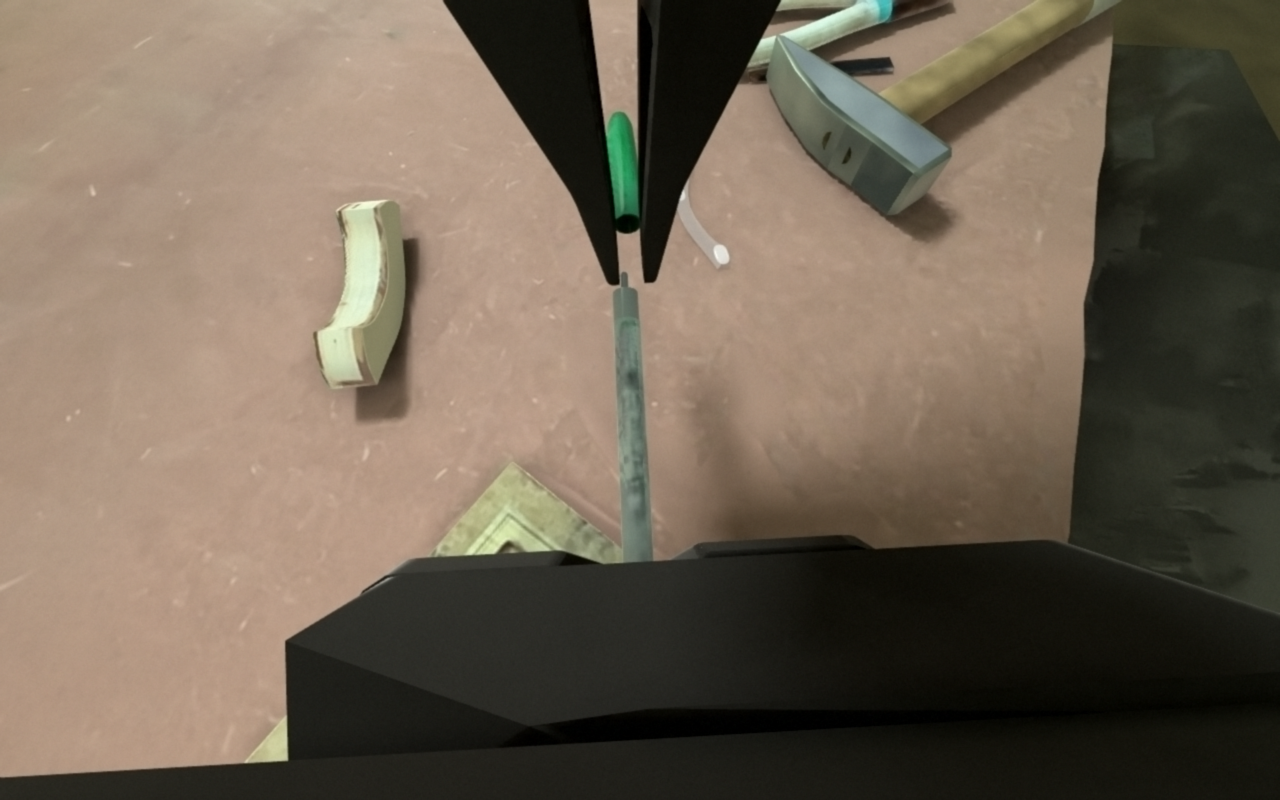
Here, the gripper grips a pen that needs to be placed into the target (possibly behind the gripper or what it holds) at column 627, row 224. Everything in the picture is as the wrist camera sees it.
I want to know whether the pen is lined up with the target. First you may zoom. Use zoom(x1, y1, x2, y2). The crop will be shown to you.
zoom(520, 180, 730, 390)
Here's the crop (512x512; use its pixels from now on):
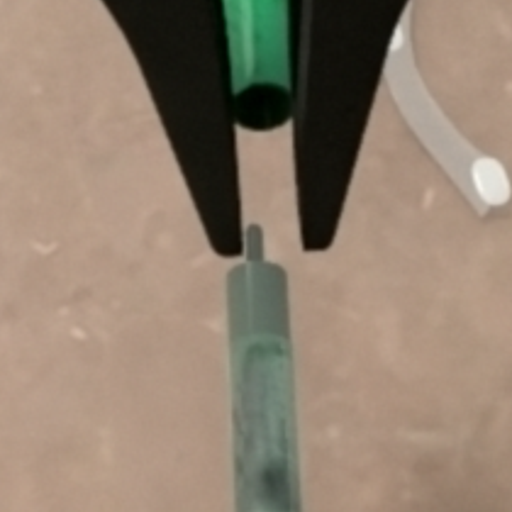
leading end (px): [253, 224]
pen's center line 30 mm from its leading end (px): [265, 458]
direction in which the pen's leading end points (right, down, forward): [-0.05, -0.95, 0.32]
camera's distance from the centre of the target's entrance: 15.7 cm
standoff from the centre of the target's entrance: 18.3 mm
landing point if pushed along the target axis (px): [244, 104]
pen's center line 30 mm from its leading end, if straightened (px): [270, 450]

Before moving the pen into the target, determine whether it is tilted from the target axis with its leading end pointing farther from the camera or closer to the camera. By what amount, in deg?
closer, 4°

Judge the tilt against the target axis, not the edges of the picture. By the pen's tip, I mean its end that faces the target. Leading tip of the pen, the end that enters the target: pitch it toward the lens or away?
Away

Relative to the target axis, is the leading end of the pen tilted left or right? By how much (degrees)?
right, 1°

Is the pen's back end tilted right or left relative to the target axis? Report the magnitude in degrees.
left, 1°

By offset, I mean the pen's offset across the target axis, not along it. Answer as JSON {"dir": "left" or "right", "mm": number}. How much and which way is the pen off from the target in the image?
{"dir": "left", "mm": 2.1}

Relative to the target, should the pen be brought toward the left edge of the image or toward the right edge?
It should be brought toward the right edge.

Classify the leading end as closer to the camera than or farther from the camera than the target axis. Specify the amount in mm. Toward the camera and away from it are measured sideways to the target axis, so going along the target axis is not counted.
closer, 0.8 mm

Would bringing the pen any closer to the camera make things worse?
Yes
